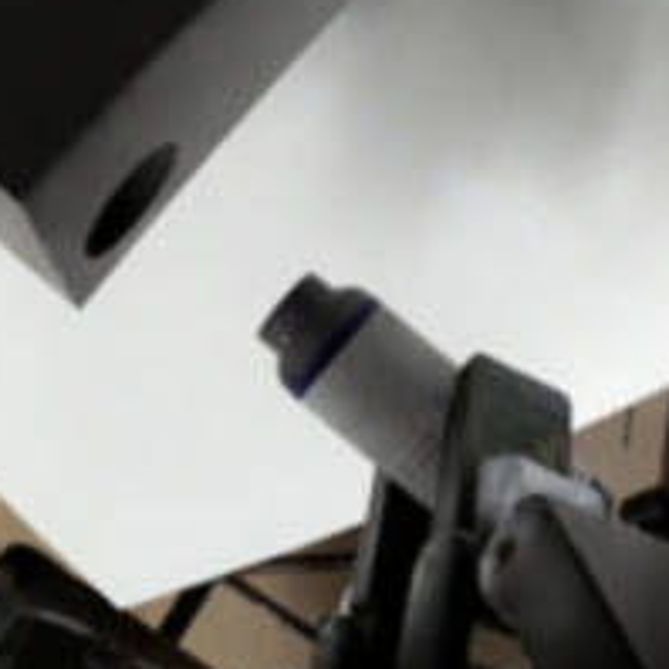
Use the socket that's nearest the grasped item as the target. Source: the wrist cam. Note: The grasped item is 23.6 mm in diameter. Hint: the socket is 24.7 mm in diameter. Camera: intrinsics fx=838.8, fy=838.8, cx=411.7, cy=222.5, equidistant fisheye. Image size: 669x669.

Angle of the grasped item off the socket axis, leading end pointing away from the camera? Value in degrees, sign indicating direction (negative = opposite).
5
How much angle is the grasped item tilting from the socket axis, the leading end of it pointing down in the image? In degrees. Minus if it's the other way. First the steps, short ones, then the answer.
Leading end at (284, 304)
30 mm back along its center line: (410, 410)
If it were straight, that would be at (416, 400)
The difference has a component of 10.7 px down in the image
At about 5.44 px/mm, that's 10.7 / 5.44 = 2.0 mm
Its back end leans asin(2.0 / 30) = 4° that way, so its leading end points up in the image
Answer: -4
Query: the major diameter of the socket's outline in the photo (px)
144
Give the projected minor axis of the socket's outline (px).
37
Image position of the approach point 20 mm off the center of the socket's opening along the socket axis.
(223, 272)
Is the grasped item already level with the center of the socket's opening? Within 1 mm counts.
No
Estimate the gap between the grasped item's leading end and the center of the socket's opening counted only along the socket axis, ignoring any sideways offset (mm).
30.8
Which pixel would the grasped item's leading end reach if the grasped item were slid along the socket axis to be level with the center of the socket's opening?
(153, 203)
